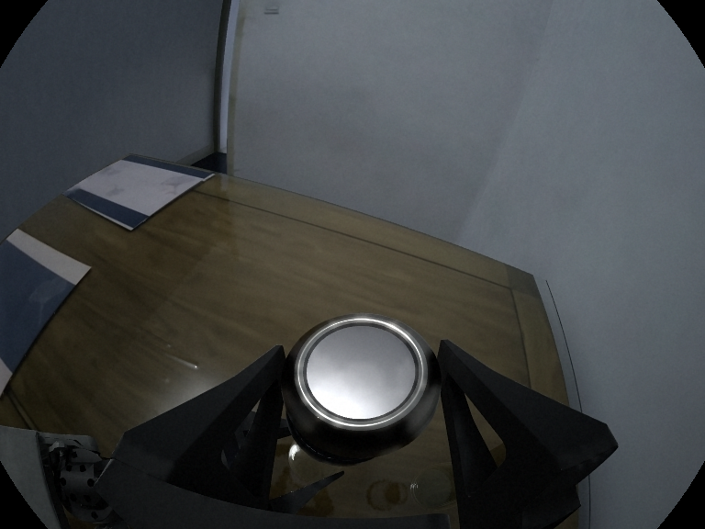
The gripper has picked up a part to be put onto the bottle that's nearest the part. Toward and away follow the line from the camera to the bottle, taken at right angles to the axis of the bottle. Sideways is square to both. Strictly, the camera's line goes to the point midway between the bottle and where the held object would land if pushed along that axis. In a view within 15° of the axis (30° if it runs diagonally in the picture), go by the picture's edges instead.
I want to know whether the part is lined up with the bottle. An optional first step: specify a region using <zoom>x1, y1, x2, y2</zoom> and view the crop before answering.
<zoom>250, 270, 500, 520</zoom>
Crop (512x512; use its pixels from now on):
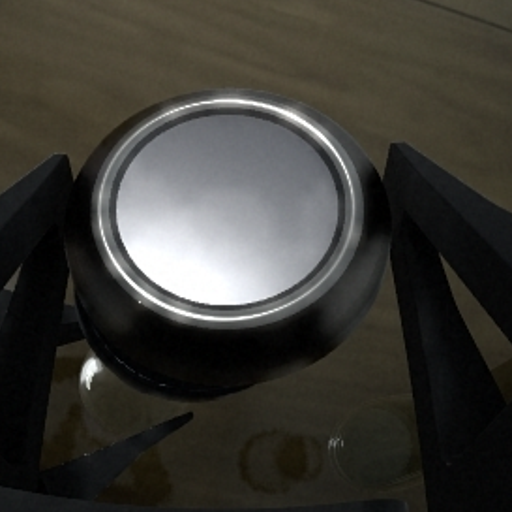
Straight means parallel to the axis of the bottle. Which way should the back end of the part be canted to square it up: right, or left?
It should be canted right.
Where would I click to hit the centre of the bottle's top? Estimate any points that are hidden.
(196, 280)
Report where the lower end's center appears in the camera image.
(227, 230)
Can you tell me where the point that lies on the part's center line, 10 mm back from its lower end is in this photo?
(227, 206)
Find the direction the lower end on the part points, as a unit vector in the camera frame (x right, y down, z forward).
[0.03, 0.78, 0.63]
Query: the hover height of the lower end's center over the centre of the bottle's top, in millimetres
31
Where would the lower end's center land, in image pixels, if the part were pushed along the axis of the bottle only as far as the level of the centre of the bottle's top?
(198, 280)
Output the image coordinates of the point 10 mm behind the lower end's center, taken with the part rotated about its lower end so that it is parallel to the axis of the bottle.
(239, 208)
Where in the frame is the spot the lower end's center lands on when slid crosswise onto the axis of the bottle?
(224, 230)
